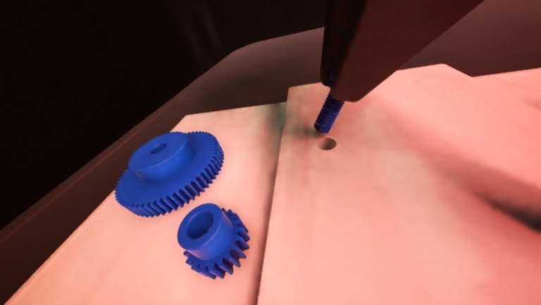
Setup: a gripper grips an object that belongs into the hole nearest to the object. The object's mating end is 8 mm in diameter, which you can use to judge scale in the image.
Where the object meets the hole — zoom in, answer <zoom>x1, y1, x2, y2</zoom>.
<zoom>280, 60, 380, 160</zoom>
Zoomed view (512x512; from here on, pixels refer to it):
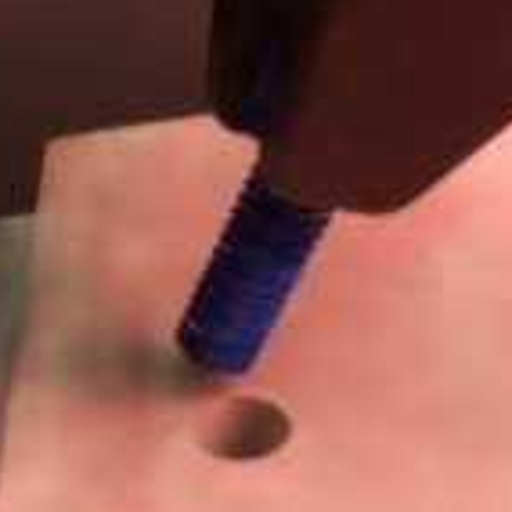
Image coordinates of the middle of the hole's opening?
(238,426)
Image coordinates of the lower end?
(212,351)
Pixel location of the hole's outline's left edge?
(188,427)
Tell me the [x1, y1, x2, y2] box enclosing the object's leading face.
[171, 328, 252, 376]
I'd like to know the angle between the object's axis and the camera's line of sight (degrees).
64
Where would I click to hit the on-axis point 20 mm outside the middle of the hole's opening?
(241,230)
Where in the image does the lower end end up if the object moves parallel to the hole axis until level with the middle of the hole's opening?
(212,381)
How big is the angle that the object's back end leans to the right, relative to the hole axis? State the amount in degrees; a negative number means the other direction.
24
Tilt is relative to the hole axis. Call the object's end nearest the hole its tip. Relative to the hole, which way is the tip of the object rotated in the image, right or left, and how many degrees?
Left, 24 degrees
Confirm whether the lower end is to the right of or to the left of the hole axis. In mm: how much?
2 mm left
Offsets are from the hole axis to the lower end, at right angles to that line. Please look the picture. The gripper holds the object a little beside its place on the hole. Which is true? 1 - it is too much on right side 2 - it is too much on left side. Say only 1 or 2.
2
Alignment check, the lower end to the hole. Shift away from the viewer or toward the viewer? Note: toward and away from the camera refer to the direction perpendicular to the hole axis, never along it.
Toward
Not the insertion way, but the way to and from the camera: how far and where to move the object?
7 mm closer to the camera
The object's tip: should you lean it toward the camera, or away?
away
